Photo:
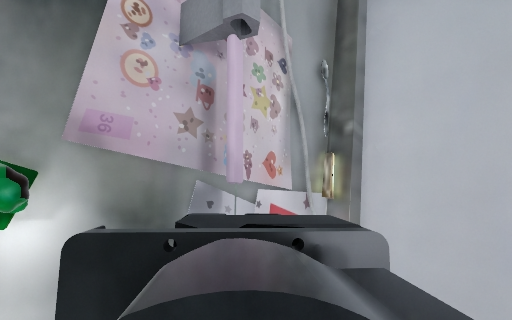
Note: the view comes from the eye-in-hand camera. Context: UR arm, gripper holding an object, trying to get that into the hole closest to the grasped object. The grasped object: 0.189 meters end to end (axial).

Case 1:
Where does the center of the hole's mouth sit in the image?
[241, 27]
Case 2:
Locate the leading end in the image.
[235, 38]
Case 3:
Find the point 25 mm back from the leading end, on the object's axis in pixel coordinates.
[234, 70]
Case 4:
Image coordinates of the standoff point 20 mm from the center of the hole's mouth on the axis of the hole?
[240, 52]
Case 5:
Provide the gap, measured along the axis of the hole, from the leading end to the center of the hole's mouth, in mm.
8
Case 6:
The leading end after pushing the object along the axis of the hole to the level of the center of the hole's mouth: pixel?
[235, 29]
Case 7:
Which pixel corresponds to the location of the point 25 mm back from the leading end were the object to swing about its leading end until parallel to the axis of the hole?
[234, 70]
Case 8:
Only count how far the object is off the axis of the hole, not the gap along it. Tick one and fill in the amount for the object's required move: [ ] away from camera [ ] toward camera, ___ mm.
Toward camera, 3 mm
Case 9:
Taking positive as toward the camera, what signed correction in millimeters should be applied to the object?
+3 mm
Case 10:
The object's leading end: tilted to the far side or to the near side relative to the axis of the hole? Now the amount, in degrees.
2 degrees to the far side
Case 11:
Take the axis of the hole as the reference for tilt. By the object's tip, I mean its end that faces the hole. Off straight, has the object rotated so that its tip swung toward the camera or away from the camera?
Away from the camera
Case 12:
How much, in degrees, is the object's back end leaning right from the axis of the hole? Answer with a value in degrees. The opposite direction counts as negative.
0
